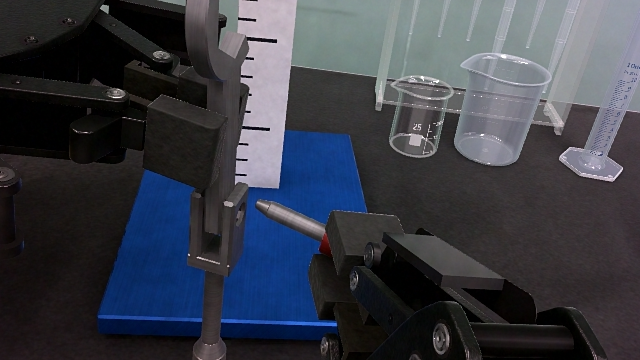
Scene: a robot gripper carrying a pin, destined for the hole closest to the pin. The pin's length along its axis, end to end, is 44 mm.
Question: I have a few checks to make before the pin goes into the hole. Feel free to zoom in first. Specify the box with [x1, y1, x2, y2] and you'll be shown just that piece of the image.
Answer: [230, 140, 380, 290]
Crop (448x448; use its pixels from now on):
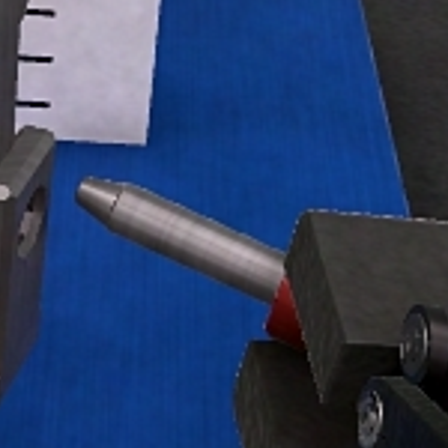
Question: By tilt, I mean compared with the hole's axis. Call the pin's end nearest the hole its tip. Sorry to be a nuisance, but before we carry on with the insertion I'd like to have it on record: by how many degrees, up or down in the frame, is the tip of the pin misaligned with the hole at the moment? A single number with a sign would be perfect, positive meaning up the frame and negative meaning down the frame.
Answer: +9°
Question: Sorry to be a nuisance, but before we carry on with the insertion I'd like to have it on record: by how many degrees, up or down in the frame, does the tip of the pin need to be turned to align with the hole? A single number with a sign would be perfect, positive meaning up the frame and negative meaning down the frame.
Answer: -9°
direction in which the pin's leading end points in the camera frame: [-0.90, -0.40, 0.16]
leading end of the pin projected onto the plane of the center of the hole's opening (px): (46, 179)
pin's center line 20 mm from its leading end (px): (270, 276)
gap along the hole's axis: 3.3 mm
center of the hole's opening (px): (31, 220)
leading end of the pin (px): (79, 188)
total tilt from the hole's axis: 9 degrees
